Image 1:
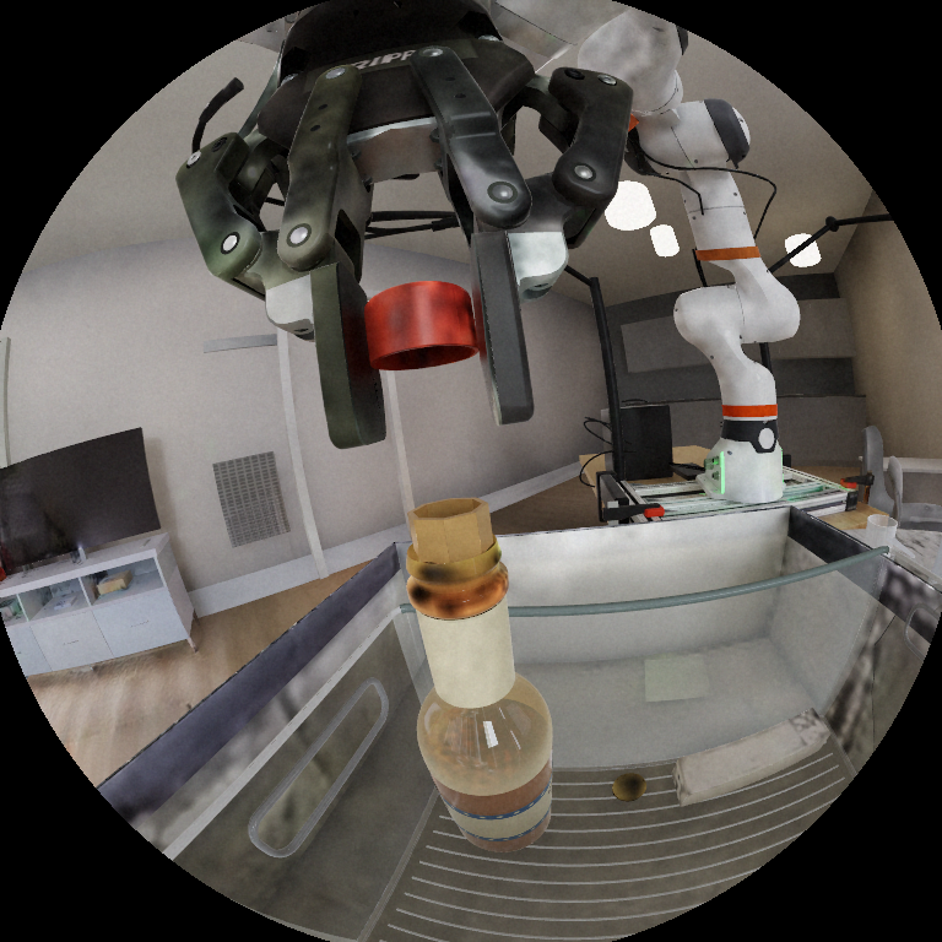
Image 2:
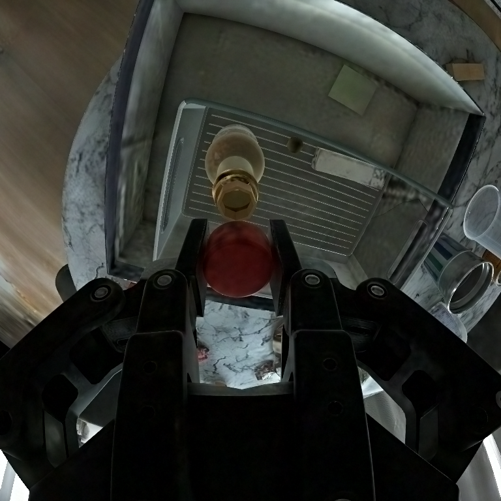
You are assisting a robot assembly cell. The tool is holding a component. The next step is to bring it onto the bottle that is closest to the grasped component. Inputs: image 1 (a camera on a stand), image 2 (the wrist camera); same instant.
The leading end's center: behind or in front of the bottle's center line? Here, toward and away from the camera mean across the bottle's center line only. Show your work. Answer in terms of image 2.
Image 2: leading end at [238, 249], bottle at [236, 205]
Image 1: leading end at [424, 358], bottle at [446, 507]
Let g be the gap along the axis, d the offset away from image 2's camera, and s the offset to the right in image 2
s ≈ 0.2 mm
In image 2 it looks 16.9 mm out along the axis: 0.39 g + 0.92 d = 16.9
In image 1 it looks 32.8 mm out along the axis: 0.97 g - 0.25 d - 0.02 s = 32.8
Solving: g = 34.8 mm, d = 3.6 mm
Answer: behind
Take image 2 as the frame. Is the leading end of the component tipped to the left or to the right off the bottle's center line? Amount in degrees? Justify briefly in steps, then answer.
Leading end at [238, 249]
10 mm back along its center line: [238, 265]
If it were straight, that would be at [238, 265]
The difference has a component of 0.1 px to the right
At about 2.88 px/mm, that's 0.1 / 2.88 = 0.0 mm
Its tail end leans asin(0.0 / 10) = 0° that way
Answer: 0°
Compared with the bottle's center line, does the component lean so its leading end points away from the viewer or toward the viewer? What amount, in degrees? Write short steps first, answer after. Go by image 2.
If it were straight, the component would be seen about 33° from end-on
It's seen about 33° from end-on
Its tail end leans 33 - 33 = 0°
Answer: 0°
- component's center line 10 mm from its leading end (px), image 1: [419, 317]
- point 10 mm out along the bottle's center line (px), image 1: [440, 466]
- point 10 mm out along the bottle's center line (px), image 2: [236, 213]
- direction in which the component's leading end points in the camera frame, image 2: [-0.06, -0.54, 0.84]
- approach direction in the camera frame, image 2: [-0.06, -0.54, 0.84]
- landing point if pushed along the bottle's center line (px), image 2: [237, 211]
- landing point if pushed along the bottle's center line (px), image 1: [447, 511]
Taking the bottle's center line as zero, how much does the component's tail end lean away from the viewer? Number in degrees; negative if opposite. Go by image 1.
0
